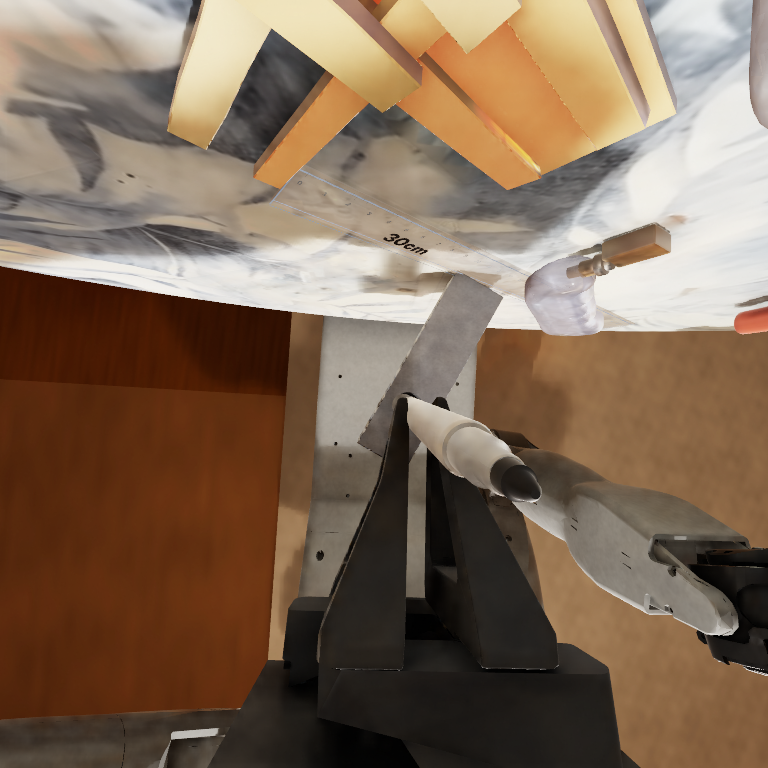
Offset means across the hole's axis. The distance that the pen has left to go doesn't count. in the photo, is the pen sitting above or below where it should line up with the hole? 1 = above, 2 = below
1

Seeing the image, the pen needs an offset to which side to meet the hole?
The right

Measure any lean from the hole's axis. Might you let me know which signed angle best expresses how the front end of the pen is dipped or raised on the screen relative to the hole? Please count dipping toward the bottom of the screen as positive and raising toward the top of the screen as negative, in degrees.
-2°

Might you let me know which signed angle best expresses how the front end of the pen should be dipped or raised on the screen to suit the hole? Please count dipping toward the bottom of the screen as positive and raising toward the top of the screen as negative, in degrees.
+2°
